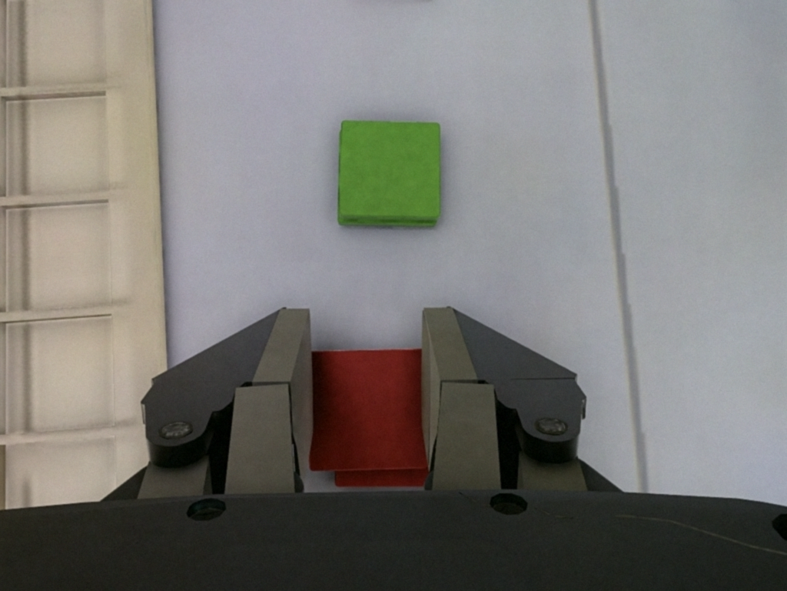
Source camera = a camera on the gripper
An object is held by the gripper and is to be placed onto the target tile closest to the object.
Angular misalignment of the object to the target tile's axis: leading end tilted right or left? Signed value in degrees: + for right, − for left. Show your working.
Leading end at (367, 408)
10 mm back along its center line: (367, 413)
If it were straight, that would be at (368, 407)
The difference has a component of 0.4 px left
At about 4.86 px/mm, that's 0.4 / 4.86 = 0.1 mm
Its back end leans asin(0.1 / 10) = 1° that way, so its leading end points right
Answer: +1
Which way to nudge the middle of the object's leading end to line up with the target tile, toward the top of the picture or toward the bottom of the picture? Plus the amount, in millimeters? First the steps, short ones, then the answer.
Leading end at (367, 408), target tile at (388, 432)
Gap along the axis ≈ 17.7 mm
Pushed straight on, it lands at (367, 409)
Its miss has a component of 23.3 px toward the top of the picture
Scale that way ≈ 4.16 px/mm
Offset = 23.3 / 4.16 = 5.6 mm
Answer: down, 5.6 mm
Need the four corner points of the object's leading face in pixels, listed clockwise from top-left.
(308, 351), (424, 348), (427, 465), (310, 469)
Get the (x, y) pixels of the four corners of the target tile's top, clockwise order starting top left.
(335, 378), (440, 379), (441, 487), (334, 487)
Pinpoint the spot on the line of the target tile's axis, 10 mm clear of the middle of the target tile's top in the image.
(389, 433)
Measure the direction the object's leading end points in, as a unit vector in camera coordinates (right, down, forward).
[-0.03, 0.05, 1.00]
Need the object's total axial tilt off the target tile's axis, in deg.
7°
